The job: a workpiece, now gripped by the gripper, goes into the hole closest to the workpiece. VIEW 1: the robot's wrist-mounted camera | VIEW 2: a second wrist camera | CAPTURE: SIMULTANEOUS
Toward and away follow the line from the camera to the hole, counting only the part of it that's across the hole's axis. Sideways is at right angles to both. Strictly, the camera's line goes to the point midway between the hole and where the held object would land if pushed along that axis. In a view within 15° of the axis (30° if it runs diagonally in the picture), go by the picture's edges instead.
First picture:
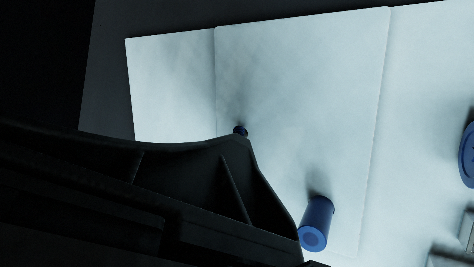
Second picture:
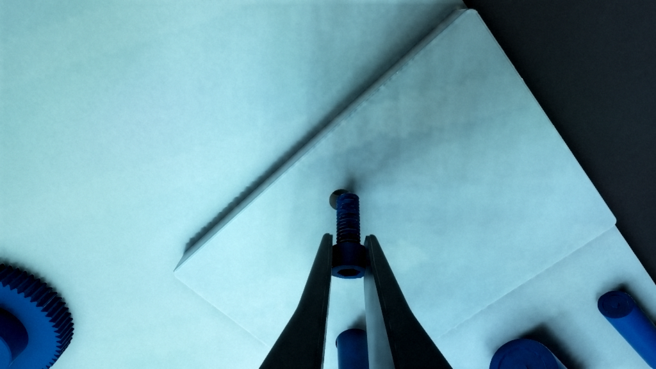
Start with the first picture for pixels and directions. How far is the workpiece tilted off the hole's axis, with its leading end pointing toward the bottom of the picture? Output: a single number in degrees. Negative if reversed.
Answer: -31.8
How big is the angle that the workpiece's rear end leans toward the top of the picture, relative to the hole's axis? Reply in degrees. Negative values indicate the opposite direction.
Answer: -31.8
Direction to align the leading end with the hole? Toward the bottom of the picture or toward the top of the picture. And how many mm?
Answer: down, 3 mm
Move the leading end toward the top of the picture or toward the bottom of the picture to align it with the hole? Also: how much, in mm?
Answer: down, 3 mm
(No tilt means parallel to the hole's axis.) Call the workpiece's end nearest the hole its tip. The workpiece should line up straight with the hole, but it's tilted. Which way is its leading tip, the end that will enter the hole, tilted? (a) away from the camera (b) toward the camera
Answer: a
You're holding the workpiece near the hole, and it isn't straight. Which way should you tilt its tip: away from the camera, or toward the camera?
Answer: toward
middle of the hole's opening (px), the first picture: (242, 133)
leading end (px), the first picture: (238, 130)
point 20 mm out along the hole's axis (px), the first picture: (228, 139)
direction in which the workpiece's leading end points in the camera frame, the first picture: [0.05, -0.60, 0.80]
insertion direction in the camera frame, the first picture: [0.46, -0.21, 0.86]
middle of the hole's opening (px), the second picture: (341, 200)
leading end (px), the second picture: (347, 198)
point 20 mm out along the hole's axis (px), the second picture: (344, 226)
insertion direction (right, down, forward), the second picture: [-0.01, -0.39, 0.92]
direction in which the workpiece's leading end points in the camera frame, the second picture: [0.03, -0.83, 0.55]
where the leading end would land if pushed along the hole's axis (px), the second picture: (347, 193)
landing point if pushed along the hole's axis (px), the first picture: (241, 128)
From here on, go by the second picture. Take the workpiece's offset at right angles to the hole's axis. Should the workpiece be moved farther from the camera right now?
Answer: Yes
